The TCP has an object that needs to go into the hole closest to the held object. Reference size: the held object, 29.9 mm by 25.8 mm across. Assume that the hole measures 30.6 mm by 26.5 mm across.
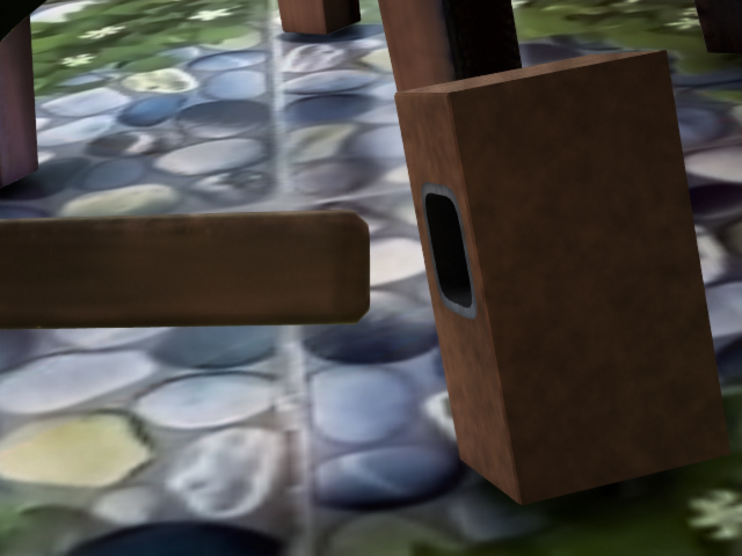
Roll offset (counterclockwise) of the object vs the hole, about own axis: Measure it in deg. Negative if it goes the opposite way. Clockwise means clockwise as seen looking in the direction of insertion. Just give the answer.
3
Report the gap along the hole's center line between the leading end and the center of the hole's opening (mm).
21.4 mm
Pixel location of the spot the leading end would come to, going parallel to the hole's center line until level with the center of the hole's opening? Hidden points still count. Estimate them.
[451, 247]
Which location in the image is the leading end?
[363, 265]
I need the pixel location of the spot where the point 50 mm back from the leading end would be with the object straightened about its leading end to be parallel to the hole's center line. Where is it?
[150, 311]
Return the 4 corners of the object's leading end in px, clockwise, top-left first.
[355, 214], [370, 217], [371, 320], [355, 311]
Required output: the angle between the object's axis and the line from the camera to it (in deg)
82°
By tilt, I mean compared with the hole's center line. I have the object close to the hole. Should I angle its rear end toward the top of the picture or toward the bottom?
Bottom
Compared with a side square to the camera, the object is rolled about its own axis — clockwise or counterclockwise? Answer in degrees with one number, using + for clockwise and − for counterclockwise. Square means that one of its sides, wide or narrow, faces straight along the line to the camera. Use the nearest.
3
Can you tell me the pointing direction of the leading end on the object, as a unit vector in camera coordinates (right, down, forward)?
[0.99, -0.01, 0.14]
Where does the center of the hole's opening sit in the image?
[447, 249]
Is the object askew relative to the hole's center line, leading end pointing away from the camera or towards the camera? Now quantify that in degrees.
Towards, 3°
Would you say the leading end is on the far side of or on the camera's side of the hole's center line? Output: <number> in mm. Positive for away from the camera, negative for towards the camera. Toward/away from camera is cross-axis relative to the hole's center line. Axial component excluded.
-3.5
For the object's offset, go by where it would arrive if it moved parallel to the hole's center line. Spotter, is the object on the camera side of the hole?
Yes
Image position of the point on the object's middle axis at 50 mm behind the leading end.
[145, 268]
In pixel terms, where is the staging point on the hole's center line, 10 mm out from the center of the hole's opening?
[407, 258]
